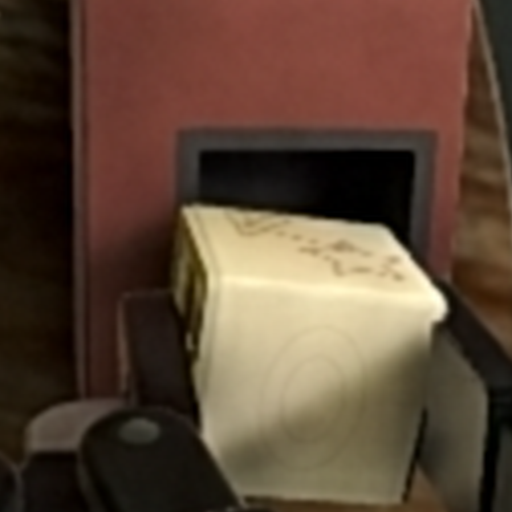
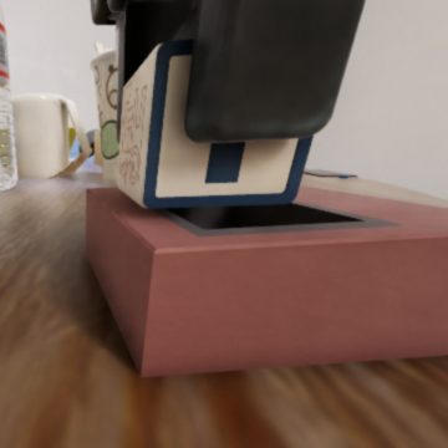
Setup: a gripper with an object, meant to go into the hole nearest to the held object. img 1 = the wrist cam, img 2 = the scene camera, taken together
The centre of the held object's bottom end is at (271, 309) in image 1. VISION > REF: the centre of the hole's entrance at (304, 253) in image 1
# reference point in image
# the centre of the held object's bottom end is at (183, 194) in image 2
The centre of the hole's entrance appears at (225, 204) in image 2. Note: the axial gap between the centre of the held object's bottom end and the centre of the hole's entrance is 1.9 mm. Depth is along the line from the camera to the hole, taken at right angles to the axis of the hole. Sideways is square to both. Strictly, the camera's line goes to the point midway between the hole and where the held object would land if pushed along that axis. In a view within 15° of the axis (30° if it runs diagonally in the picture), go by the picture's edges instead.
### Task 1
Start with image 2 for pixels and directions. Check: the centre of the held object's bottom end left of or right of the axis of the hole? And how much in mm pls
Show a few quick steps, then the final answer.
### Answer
Leading end at (183, 194), hole at (225, 204)
Gap along the axis ≈ 1.9 mm
Pushed straight in, it lands at (182, 201)
Its miss has a component of 42.3 px left
Scale that way ≈ 4.58 px/mm
Offset = 42.3 / 4.58 = 9.2 mm
Answer: left, 9.2 mm
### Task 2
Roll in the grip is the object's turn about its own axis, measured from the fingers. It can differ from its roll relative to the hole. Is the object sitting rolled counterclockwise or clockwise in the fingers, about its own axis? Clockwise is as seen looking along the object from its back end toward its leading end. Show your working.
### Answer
Across its leading end, its midline runs from (125, 196) to (244, 192)
Square in the fingers, that would run from (127, 198) to (238, 191)
So it's rolled about 8° clockwise
Answer: clockwise
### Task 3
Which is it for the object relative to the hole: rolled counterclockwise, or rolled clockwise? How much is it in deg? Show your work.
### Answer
Across its leading end, its midline runs from (125, 196) to (244, 192)
Matched to the hole, that would run from (127, 197) to (239, 191)
So it's rolled about 6° clockwise
Answer: clockwise, 6 degrees
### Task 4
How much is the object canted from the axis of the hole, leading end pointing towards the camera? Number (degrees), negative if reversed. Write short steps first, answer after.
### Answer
If it were straight, the object would be seen about 79° from end-on
It's seen about 80° from end-on
Its back end leans 80 - 79 = 1° farther from the camera, so its leading end points closer to the camera
Answer: 1
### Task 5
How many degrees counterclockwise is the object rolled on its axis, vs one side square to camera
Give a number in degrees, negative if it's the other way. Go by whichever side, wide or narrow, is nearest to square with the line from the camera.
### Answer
25
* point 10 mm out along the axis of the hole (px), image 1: (321, 278)
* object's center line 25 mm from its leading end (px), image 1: (303, 387)
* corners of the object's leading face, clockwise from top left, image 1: (180, 201), (390, 219), (353, 407), (154, 395)
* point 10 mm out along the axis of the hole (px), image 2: (233, 163)
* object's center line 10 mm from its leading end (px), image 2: (188, 155)
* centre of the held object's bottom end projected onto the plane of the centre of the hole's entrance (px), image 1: (268, 304)
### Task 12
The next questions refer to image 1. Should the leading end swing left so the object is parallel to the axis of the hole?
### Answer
yes
